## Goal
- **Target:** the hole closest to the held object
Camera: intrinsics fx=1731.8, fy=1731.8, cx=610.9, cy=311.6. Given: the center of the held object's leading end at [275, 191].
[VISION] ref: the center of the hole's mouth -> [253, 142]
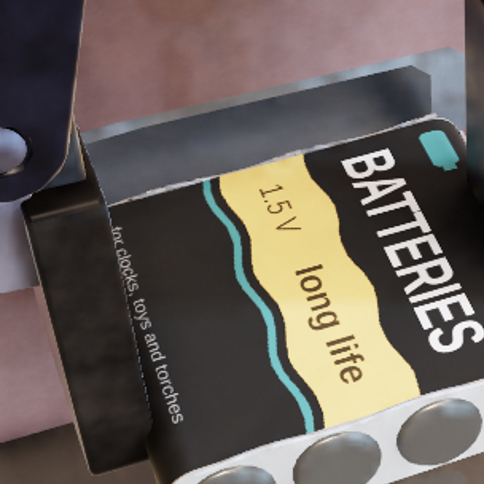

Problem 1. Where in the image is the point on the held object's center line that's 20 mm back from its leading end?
[324, 302]

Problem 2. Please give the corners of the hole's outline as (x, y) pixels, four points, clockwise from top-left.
[53, 148], [430, 60], [432, 138], [70, 228]

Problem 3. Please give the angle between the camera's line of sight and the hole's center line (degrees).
40 degrees

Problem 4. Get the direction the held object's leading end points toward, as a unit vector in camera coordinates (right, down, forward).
[-0.40, -0.65, 0.65]

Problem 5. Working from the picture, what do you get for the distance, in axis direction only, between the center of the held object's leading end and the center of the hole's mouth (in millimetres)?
9.4 mm

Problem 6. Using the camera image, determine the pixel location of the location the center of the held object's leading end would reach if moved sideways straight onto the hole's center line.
[278, 189]

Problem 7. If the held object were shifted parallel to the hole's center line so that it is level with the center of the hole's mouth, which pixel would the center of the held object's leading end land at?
[250, 144]

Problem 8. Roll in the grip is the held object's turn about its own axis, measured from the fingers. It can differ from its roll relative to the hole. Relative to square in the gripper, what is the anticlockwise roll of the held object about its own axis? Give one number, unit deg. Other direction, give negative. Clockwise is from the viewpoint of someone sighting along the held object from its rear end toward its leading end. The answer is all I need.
2

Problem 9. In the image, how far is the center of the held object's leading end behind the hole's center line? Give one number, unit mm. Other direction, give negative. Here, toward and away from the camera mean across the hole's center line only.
0.0

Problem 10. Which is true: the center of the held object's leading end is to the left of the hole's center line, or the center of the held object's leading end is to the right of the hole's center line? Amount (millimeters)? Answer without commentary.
Left, 0.5 mm

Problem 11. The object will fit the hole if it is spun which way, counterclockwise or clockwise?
clockwise

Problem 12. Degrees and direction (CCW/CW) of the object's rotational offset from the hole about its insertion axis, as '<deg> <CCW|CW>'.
4 CCW

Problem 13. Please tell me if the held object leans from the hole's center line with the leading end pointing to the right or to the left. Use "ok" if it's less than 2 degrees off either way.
Right

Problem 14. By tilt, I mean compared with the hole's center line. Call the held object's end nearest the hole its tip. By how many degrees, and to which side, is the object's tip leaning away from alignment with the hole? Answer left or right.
3 degrees, right
